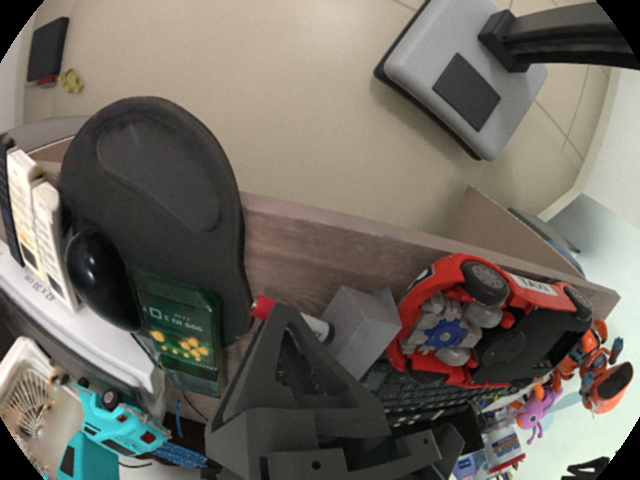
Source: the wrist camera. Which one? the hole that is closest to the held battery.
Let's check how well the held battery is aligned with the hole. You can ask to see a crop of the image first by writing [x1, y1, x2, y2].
[240, 260, 350, 370]
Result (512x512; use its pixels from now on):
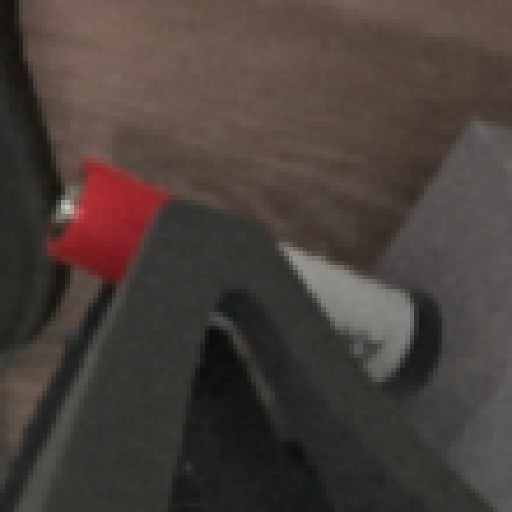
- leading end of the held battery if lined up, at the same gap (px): (387, 339)
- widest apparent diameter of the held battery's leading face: 98 px
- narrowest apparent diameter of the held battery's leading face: 46 px

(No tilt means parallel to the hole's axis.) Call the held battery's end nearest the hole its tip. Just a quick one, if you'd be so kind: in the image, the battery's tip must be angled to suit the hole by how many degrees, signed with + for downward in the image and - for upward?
-8°

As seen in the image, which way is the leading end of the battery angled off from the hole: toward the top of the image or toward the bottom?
bottom
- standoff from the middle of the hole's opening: 3.5 mm
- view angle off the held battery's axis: 63°
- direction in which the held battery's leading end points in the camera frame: [0.83, 0.47, 0.30]
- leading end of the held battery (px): (388, 339)
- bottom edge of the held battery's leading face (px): (371, 386)
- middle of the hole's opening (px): (407, 343)
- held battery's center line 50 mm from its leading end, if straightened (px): (52, 257)
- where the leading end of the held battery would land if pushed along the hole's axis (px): (408, 344)

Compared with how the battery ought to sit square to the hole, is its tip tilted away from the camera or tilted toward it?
Toward it

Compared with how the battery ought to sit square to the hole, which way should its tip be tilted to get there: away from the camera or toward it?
Away from the camera
